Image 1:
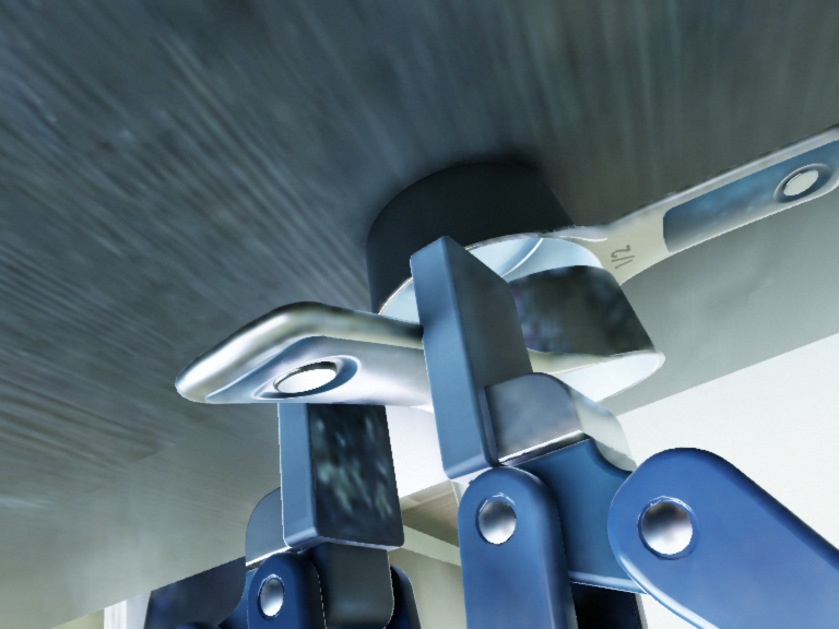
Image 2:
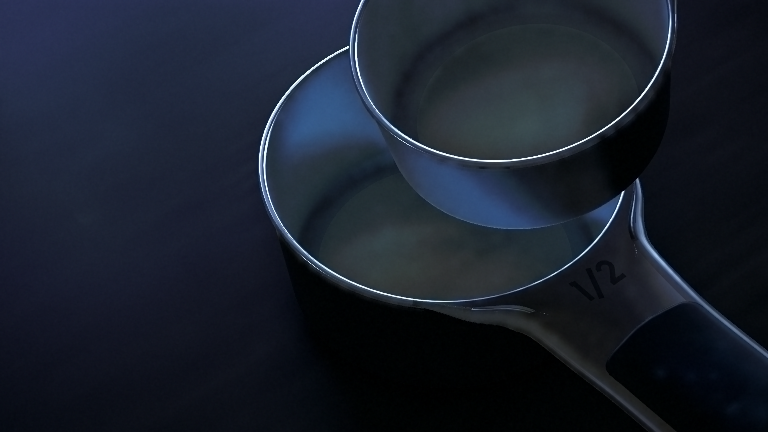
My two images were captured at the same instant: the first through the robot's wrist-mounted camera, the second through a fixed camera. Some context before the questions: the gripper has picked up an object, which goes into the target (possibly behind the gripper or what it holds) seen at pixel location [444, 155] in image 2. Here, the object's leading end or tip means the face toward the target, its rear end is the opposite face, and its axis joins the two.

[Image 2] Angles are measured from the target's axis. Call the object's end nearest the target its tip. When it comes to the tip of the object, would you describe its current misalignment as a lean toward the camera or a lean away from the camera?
Away
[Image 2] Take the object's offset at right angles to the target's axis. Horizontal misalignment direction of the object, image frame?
right
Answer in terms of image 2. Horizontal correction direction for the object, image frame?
left
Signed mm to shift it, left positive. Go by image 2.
16 mm
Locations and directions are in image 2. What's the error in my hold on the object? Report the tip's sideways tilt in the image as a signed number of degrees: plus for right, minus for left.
9°
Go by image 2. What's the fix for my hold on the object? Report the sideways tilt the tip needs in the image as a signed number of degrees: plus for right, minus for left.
-9°
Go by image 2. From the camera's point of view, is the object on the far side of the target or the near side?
The far side
